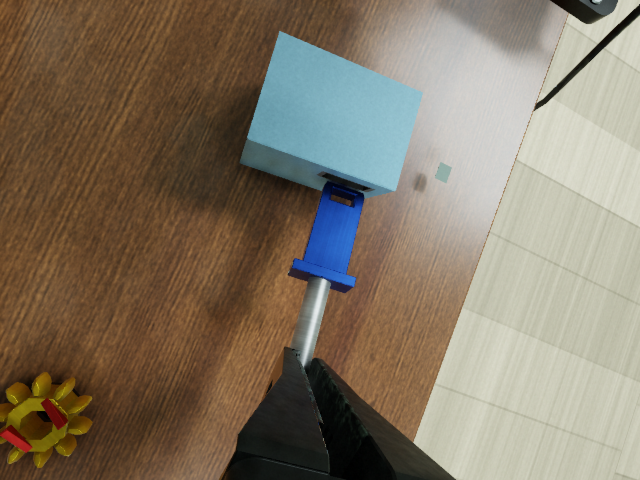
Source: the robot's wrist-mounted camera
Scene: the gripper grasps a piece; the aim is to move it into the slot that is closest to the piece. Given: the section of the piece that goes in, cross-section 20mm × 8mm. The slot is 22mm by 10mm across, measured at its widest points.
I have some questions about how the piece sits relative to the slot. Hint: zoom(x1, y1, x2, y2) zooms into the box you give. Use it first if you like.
zoom(280, 150, 450, 320)
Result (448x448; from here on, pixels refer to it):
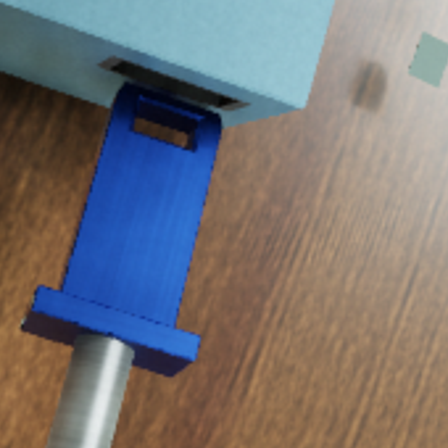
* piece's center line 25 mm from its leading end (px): x=136, y=226
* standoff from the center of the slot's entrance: 2.2 mm
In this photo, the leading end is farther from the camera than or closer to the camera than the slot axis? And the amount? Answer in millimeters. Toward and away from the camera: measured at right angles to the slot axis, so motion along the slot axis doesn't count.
6.9 mm farther
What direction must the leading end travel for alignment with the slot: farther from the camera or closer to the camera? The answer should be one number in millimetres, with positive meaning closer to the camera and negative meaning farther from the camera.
6.9
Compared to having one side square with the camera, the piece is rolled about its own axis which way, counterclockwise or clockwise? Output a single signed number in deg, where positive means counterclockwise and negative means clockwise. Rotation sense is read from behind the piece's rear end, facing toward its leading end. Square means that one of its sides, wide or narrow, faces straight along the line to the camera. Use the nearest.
-8
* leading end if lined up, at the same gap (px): x=169, y=96
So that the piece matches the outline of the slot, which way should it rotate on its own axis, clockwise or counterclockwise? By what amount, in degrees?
7 deg clockwise
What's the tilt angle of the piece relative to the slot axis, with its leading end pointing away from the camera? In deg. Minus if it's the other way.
18
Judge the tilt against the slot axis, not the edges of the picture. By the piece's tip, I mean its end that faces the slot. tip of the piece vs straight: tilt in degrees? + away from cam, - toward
+18°
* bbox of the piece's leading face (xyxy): [115, 78, 223, 129]
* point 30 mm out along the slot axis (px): x=126, y=248
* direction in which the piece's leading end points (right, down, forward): [0.25, -0.89, 0.37]
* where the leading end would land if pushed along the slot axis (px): x=172, y=93
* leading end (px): x=168, y=104
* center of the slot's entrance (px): x=173, y=85
